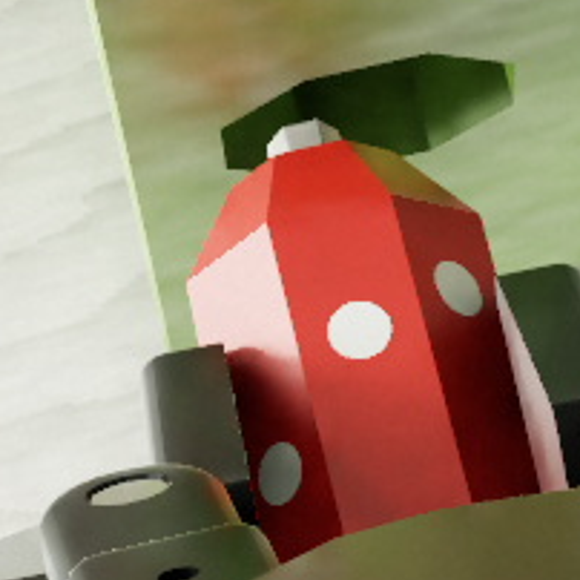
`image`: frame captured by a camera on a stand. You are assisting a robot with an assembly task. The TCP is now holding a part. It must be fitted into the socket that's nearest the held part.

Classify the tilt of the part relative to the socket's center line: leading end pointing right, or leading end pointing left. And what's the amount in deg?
1 degree left
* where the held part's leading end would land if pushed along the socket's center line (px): [297, 119]
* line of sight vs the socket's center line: 71 degrees

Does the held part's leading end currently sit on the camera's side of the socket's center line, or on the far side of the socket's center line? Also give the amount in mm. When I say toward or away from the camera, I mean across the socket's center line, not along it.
3.4 mm to the camera's side

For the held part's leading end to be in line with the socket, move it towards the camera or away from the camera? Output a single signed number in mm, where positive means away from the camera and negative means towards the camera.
3.4

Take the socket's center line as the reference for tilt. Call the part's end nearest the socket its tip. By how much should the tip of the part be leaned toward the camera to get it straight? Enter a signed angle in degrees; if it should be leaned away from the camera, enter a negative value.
9°

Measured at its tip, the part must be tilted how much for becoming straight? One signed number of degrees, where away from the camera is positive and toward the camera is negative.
-9°
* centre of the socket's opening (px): [369, 116]

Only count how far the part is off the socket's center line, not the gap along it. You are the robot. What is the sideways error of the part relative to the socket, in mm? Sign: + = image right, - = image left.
-5.3 mm

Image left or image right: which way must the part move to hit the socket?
Image right
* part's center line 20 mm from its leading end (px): [361, 370]
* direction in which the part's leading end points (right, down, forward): [-0.25, -0.87, 0.43]
